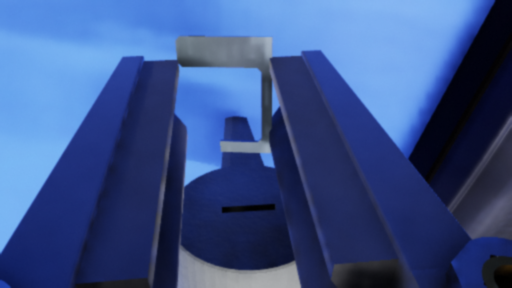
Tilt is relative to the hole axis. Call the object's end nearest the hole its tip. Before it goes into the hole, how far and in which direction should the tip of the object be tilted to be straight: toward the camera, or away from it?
4° away from the camera
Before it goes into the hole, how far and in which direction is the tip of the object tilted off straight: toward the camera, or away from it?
4° toward the camera
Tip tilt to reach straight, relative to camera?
4° away from the camera.
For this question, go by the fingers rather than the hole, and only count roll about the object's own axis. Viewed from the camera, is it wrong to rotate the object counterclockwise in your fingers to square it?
No
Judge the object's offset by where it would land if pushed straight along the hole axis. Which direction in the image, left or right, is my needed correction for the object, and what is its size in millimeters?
Right, 0.8 mm
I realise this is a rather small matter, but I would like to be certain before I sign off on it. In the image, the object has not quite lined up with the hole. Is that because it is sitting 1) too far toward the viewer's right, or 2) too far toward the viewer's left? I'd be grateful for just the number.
2
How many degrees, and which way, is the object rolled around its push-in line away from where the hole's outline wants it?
11° clockwise.
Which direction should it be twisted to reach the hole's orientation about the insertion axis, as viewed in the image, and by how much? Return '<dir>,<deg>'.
counterclockwise,11
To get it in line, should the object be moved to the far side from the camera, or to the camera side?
To the camera side, 4.8 mm.
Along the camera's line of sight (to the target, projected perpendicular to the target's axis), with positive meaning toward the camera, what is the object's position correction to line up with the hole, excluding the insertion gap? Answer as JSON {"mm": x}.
{"mm": 4.8}
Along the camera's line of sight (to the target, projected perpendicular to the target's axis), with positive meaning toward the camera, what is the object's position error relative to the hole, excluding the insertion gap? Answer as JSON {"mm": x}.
{"mm": -4.8}
